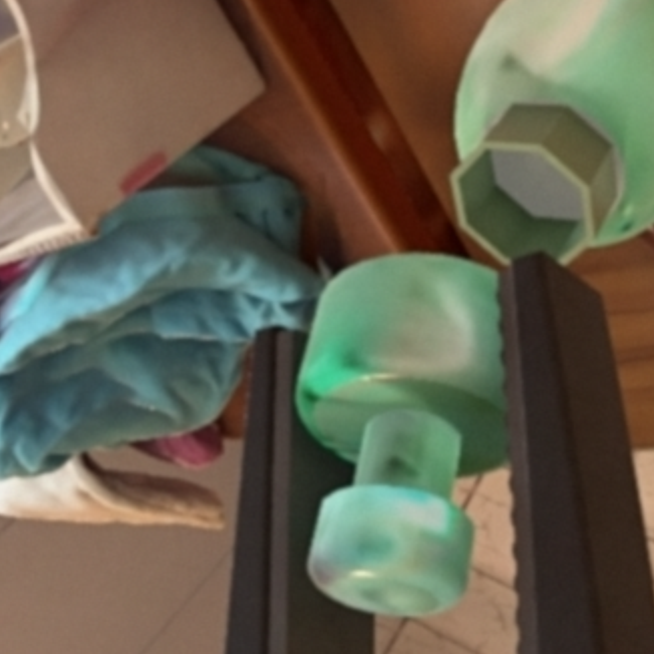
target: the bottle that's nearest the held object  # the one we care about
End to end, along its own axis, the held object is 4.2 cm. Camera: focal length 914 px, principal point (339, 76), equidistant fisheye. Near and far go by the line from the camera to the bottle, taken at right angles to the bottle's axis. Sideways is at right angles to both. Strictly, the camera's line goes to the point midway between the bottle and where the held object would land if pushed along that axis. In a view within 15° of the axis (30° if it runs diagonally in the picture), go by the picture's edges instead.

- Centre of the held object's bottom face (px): (432, 325)
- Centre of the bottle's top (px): (520, 207)
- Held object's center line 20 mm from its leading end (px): (411, 444)
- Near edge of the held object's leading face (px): (478, 261)
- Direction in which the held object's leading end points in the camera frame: [0.20, -0.62, 0.76]
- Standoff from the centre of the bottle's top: 35 mm
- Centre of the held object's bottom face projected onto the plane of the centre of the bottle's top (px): (522, 197)
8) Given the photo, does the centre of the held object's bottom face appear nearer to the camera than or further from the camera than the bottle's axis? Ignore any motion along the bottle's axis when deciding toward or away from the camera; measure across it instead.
Nearer
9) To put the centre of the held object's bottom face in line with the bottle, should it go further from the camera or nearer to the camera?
Further
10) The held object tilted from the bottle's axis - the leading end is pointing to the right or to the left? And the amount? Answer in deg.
21 deg left
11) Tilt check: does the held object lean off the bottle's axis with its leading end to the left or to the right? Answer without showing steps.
Left
